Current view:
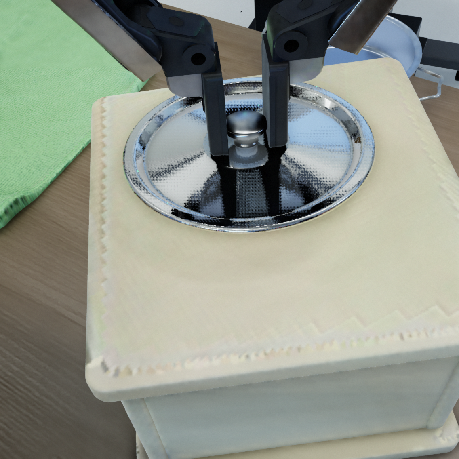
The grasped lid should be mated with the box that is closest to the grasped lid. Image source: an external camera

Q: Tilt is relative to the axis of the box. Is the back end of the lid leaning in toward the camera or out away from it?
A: away

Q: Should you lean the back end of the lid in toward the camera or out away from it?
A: toward

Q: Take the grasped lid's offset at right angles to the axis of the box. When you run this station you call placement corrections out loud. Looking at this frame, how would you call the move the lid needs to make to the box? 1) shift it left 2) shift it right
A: 2

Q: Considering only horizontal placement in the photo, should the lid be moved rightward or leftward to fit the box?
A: It should be moved rightward.

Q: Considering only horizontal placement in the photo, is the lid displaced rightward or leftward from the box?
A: It's displaced leftward.

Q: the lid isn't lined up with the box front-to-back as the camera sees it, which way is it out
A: back, away from the camera
